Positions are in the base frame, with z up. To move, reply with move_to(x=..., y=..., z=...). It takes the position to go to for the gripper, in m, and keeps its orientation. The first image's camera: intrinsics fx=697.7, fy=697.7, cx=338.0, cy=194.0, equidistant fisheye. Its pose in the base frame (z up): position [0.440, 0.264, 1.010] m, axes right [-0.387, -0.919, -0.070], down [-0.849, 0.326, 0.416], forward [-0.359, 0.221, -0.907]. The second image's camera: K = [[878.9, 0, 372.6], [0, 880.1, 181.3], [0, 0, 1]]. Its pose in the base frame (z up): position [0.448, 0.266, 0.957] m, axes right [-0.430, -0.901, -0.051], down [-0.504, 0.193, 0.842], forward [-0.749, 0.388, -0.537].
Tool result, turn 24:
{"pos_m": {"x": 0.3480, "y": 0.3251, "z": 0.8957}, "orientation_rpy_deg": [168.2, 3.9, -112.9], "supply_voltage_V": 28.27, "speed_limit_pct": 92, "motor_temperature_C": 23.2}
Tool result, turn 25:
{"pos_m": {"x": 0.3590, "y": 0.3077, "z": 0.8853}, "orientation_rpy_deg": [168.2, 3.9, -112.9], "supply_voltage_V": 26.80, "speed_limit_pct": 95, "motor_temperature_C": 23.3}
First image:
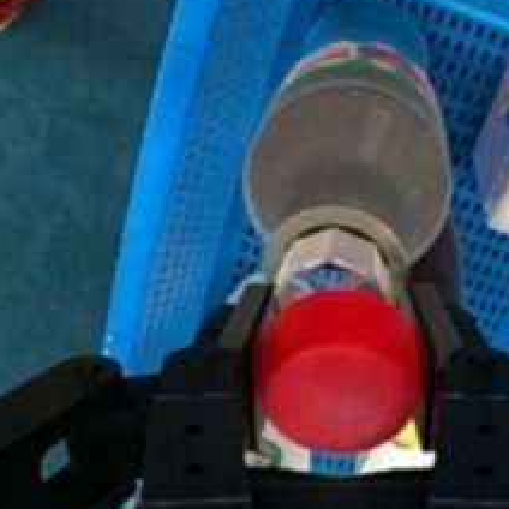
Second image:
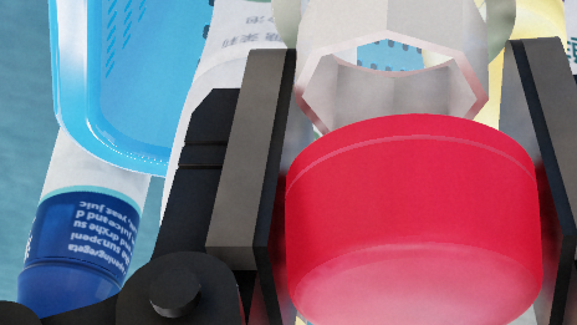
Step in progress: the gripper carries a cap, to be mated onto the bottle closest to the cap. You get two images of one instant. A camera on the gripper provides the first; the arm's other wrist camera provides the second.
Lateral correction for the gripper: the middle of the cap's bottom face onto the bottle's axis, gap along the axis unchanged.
move_to(x=0.3632, y=0.3092, z=0.8853)

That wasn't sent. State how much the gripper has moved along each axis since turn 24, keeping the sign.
{"x": 0.0110, "y": -0.0174, "z": -0.0104}
